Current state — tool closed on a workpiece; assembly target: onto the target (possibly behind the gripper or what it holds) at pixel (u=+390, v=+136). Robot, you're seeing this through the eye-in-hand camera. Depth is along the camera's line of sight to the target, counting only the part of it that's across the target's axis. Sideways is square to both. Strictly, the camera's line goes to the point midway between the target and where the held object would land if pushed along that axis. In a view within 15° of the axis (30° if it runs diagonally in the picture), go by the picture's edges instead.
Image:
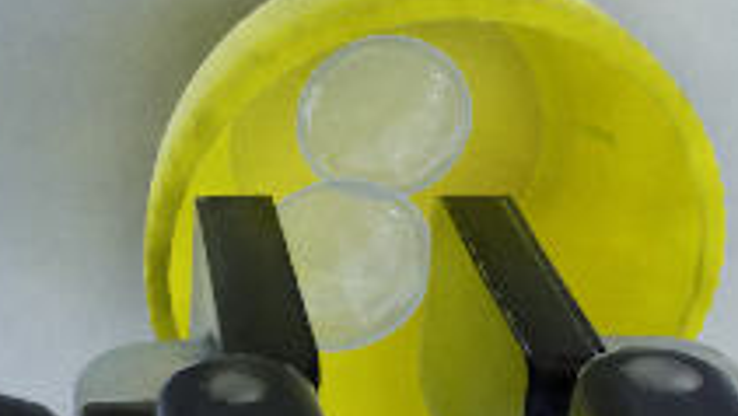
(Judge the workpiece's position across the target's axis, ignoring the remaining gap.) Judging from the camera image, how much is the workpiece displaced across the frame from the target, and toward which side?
9.2 mm toward the left

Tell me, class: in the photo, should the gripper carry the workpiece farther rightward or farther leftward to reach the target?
It should carry it farther rightward.

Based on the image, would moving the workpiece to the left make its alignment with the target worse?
Yes

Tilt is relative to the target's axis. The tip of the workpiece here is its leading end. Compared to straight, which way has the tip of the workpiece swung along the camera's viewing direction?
Toward the camera

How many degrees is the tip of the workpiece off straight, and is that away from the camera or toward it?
10°, toward the camera
